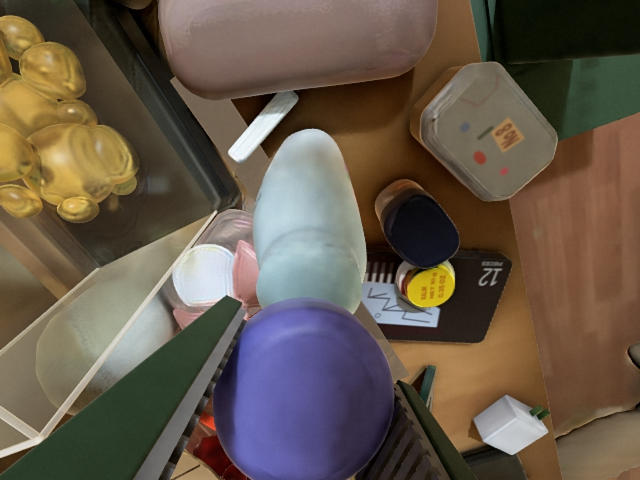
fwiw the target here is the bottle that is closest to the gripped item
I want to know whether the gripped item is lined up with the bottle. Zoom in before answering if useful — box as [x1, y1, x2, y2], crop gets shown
[140, 110, 510, 480]
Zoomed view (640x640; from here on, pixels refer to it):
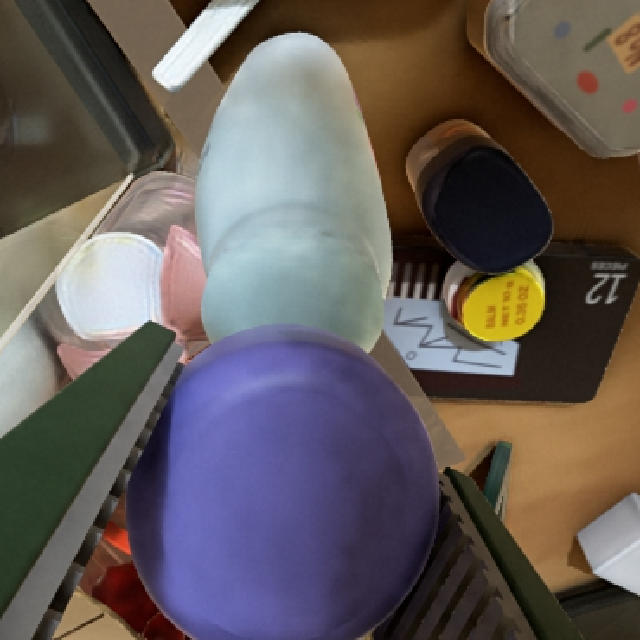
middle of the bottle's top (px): (293, 315)
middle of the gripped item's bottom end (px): (282, 458)
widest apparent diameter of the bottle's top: 184 px
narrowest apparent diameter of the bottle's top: 150 px
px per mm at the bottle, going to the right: 4.9
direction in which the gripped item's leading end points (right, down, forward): [-0.10, 0.00, 0.99]
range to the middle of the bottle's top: 11.5 cm
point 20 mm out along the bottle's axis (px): (290, 384)
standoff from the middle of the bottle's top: 32.6 mm
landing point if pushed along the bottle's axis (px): (288, 328)
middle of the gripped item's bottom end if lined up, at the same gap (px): (287, 443)
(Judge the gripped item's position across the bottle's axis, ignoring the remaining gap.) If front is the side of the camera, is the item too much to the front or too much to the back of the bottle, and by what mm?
Too much to the back, 3.4 mm.
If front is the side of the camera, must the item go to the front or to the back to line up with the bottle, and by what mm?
To the front, 3.4 mm.
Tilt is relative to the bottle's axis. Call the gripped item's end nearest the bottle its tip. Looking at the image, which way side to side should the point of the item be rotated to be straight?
Right
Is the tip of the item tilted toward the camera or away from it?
away
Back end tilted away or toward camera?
toward
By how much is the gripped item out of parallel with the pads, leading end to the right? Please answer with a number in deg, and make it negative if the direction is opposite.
0
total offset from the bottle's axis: 3.5 mm
